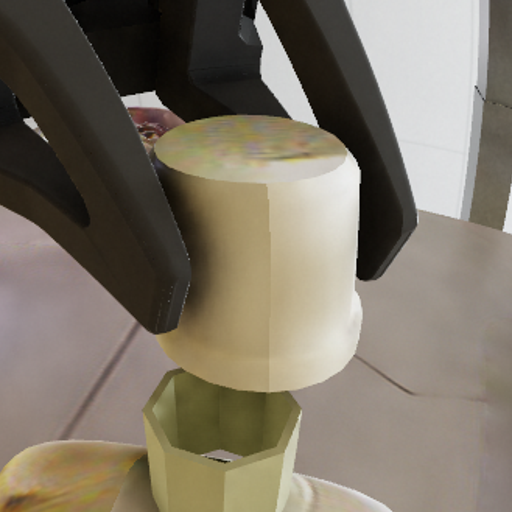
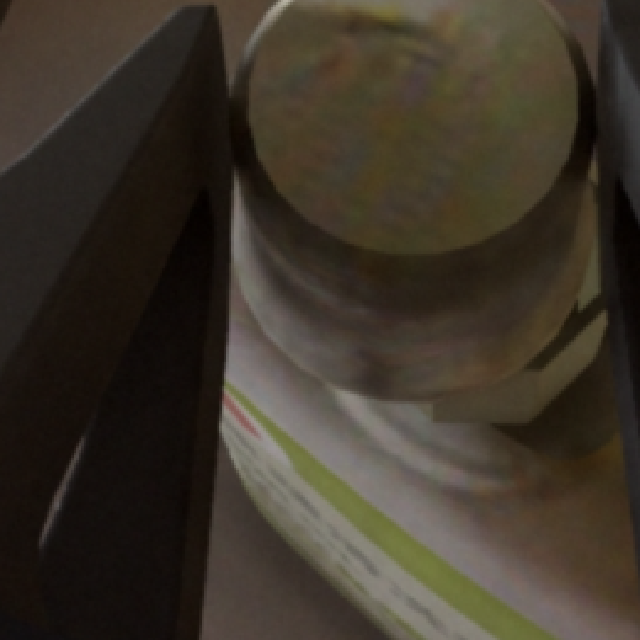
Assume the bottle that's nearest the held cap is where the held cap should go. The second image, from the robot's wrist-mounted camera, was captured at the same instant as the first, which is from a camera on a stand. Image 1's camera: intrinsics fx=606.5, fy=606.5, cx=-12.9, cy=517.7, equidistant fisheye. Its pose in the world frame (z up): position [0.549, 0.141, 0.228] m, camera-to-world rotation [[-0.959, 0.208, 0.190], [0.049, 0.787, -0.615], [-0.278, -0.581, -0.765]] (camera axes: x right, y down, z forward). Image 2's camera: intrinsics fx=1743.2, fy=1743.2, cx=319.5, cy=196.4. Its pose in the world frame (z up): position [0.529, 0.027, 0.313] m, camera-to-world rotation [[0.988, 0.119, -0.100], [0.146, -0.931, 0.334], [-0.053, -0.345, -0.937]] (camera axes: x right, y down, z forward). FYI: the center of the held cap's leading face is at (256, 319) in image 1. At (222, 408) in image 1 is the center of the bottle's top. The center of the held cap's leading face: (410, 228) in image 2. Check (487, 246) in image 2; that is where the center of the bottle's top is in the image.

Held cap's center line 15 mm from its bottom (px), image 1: (254, 227)
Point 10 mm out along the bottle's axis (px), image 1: (221, 357)
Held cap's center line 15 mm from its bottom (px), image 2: (411, 161)
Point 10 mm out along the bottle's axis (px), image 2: (492, 209)
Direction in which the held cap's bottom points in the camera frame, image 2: [0.04, 0.36, 0.93]
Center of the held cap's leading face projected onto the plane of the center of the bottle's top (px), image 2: (410, 274)
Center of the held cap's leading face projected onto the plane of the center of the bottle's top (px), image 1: (254, 385)
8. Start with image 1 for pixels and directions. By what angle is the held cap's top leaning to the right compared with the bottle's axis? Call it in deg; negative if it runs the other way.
0
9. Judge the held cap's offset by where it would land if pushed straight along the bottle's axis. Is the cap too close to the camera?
No.
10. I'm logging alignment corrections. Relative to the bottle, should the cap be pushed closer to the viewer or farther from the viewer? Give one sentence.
It should be pushed closer to the viewer.
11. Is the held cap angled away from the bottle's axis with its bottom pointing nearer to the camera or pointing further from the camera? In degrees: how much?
1° further
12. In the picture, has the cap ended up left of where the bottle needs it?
No
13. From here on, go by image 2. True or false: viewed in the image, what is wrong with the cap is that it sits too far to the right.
False
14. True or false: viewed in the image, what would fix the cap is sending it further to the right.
True
